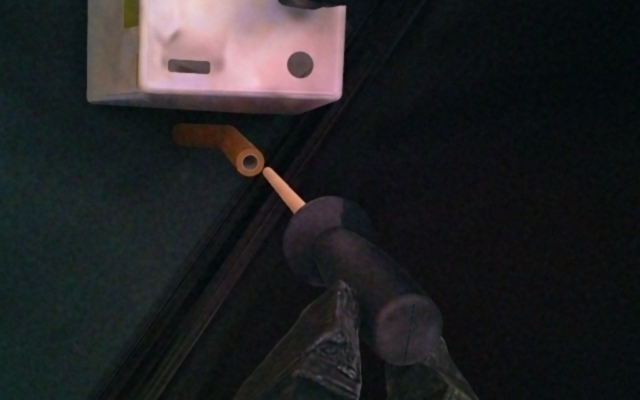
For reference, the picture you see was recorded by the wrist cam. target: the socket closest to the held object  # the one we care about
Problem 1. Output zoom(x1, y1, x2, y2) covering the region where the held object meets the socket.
zoom(190, 110, 290, 210)
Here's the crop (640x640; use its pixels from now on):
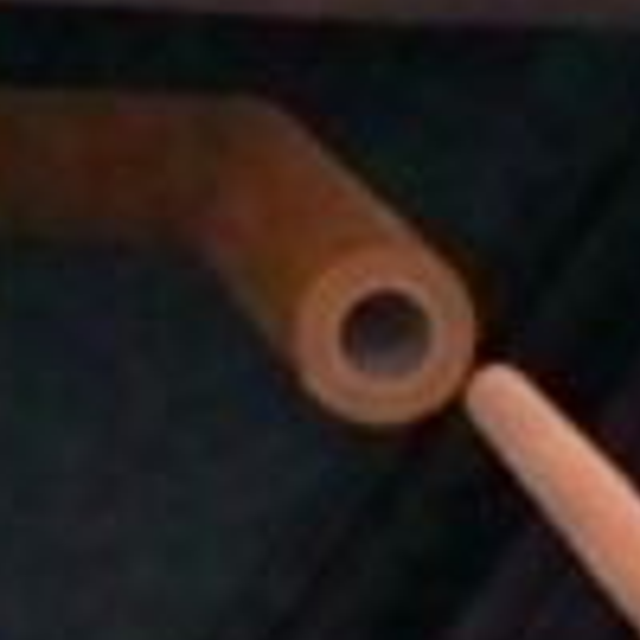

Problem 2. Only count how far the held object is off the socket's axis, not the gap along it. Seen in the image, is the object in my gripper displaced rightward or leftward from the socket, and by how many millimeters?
Rightward, 4.1 mm

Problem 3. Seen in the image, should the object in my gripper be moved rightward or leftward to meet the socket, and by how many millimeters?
Leftward, 4.1 mm

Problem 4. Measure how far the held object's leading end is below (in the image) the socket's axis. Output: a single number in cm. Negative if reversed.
0.14

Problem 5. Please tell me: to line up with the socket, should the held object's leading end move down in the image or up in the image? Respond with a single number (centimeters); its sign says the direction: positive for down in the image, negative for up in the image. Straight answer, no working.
-0.14

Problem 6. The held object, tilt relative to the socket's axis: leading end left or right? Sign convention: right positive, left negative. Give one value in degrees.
1
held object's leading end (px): (494, 393)
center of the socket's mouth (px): (385, 335)
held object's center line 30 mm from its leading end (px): (613, 528)
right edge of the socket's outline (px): (433, 332)
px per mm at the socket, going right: 17.0
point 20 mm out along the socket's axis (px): (456, 412)
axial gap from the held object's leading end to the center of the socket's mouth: 1.05 cm
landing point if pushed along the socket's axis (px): (455, 354)
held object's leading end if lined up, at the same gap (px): (421, 374)
